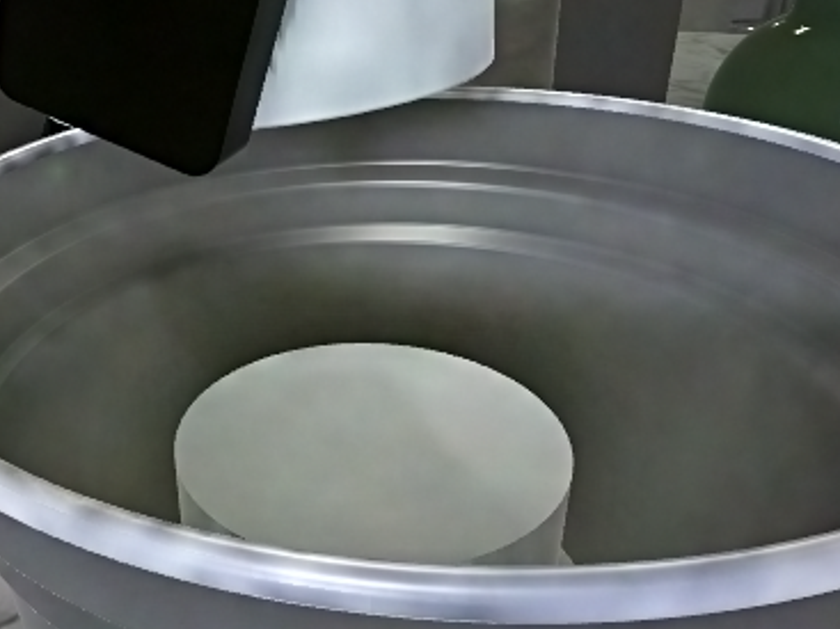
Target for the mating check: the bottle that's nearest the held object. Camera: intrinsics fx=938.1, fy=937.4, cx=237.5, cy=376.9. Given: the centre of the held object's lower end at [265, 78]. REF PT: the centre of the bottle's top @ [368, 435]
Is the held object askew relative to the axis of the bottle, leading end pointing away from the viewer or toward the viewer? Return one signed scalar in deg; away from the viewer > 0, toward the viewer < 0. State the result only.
-2

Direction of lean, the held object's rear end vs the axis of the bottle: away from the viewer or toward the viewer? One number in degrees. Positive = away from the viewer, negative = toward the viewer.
2

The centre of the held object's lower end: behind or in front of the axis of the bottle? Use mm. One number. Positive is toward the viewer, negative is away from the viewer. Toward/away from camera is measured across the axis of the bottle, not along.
-20.1

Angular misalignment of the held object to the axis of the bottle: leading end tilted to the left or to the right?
right

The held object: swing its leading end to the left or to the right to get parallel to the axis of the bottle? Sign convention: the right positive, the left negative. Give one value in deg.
-4

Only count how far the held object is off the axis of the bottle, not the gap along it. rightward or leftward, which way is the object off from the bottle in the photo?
leftward

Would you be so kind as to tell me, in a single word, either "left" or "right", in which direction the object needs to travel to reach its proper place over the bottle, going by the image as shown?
right
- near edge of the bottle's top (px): [380, 569]
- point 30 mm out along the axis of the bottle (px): [376, 151]
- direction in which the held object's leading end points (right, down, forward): [0.12, 0.87, 0.47]
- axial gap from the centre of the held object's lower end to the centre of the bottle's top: 32.2 mm
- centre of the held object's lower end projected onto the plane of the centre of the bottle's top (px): [273, 344]
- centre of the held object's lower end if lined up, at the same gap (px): [377, 127]
